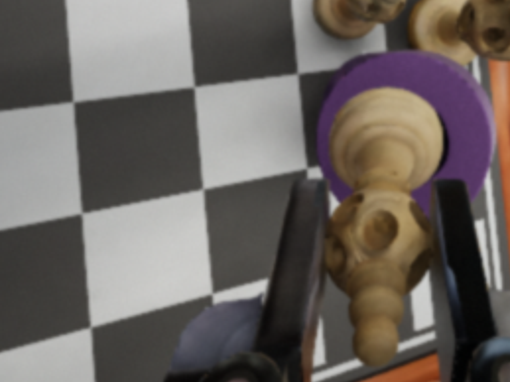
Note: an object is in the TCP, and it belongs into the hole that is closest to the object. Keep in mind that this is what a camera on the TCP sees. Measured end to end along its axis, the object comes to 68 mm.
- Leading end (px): [387, 132]
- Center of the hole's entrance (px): [401, 142]
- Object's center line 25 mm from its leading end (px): [382, 189]
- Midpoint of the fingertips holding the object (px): [380, 208]
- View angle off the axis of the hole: 17°
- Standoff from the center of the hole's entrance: 37 mm
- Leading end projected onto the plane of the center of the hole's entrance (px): [414, 112]
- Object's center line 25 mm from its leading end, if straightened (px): [359, 153]
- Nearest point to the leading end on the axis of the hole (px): [370, 170]
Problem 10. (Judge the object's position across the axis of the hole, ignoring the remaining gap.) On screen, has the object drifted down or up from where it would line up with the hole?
Up
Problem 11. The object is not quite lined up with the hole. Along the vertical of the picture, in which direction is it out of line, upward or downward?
Upward
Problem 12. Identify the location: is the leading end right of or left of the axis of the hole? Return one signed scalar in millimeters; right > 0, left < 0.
4
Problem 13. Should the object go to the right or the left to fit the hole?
It should go to the left.
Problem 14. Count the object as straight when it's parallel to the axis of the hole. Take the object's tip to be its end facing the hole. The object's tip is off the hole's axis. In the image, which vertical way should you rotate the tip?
Down
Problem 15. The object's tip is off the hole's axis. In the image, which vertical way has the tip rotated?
Up
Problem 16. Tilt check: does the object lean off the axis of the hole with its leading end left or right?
Left
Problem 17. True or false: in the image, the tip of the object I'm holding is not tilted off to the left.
False
